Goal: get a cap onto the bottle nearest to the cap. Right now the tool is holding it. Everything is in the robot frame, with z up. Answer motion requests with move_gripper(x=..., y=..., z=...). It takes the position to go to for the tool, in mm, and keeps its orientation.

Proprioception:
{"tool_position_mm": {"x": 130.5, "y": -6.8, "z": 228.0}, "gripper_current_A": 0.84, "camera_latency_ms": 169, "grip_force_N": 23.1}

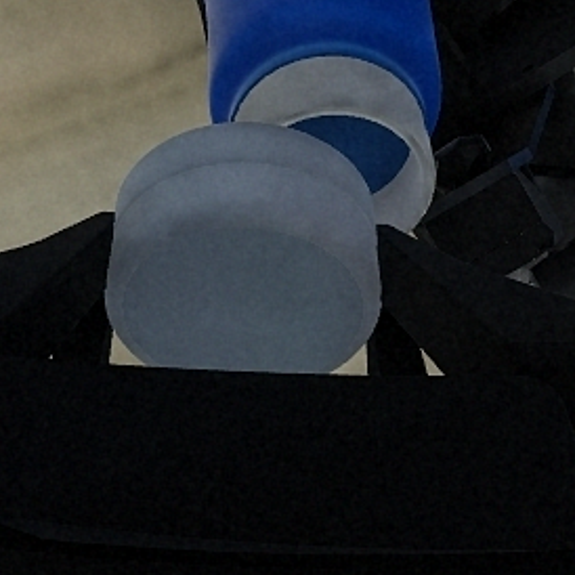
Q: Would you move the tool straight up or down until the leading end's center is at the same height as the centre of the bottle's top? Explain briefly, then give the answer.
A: Now at {"x": 130.5, "y": -6.8, "z": 228.0}
Move by {"x": 0.0, "y": 0.0, "z": -11.3}
x: 130.5 + 0.0 = 130.5
y: -6.8 + 0.0 = -6.8
z: 228.0 - 11.3 = 216.7
Answer: move_gripper(x=130.5, y=-6.8, z=216.7)

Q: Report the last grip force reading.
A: 23.1 N

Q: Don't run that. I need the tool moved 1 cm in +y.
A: move_gripper(x=130.5, y=3.2, z=228.0)
